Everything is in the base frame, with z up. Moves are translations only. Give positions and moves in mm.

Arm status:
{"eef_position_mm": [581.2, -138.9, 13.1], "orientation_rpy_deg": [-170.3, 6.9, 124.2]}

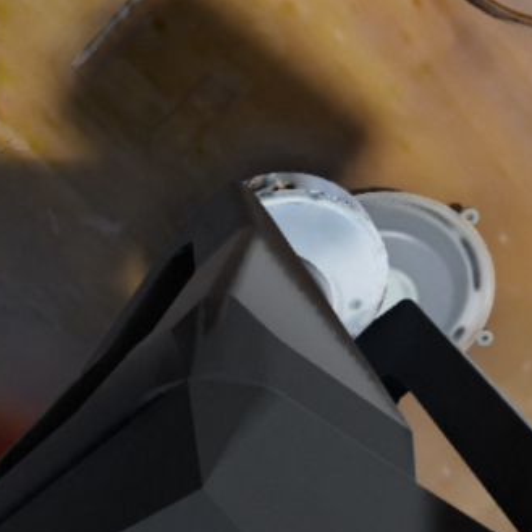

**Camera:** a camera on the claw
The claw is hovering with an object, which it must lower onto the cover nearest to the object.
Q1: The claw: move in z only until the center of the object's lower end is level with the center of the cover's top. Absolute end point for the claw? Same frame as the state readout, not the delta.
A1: [581.2, -138.9, 9.2]
